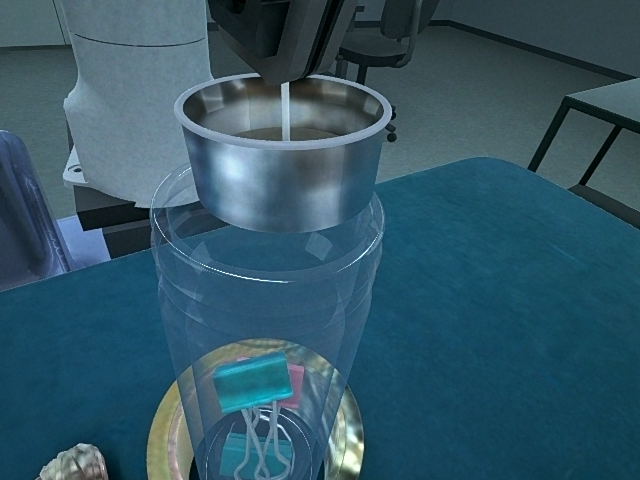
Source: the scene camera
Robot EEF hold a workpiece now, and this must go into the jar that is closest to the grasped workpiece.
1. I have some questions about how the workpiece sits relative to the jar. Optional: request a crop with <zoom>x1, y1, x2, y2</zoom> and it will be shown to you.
<zoom>130, 20, 510, 400</zoom>
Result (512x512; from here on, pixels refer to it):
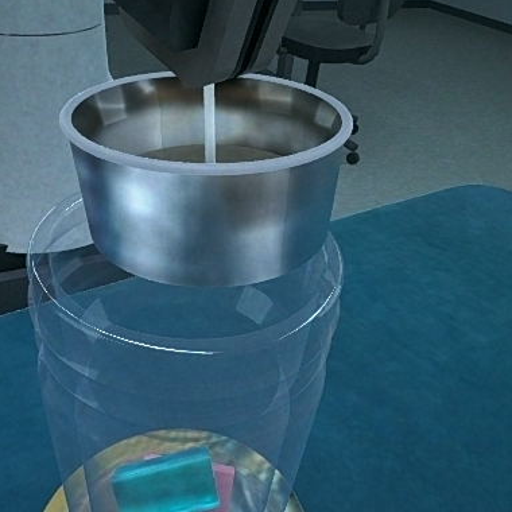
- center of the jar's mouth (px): (192, 240)
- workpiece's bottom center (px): (211, 218)
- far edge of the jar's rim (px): (198, 176)
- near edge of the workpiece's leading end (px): (208, 288)
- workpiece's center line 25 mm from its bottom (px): (209, 90)
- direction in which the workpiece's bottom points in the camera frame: [-0.04, 0.79, 0.61]
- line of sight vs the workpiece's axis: 61°
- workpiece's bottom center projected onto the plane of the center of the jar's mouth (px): (210, 229)

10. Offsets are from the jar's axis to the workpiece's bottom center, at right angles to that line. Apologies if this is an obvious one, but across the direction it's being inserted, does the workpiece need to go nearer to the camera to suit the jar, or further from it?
nearer

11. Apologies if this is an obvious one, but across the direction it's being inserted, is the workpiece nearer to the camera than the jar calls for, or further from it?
further

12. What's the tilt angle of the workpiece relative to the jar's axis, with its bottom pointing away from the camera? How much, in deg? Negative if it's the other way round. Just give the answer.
-2

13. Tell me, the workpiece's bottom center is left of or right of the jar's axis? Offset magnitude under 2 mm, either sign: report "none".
right

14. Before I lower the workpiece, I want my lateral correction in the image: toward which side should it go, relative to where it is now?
The left.

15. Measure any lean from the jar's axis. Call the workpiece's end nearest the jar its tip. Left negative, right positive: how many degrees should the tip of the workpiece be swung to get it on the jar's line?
-4°

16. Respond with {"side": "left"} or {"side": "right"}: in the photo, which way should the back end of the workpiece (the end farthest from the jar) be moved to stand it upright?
{"side": "right"}
